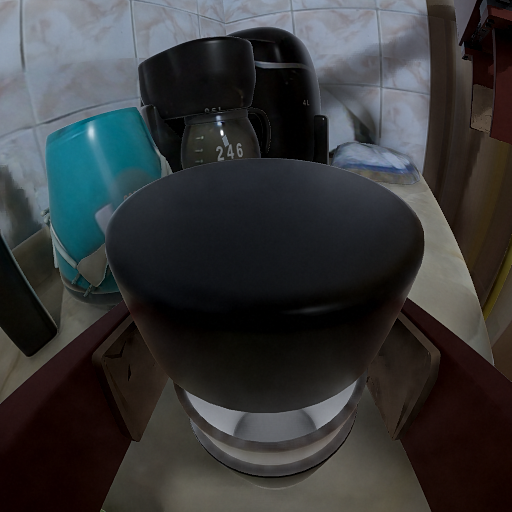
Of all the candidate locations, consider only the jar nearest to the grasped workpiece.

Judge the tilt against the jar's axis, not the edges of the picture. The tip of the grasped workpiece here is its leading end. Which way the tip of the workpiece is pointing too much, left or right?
It points too much to the left.
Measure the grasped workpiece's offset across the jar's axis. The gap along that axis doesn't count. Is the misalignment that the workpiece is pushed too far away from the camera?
Yes
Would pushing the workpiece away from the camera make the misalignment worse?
Yes
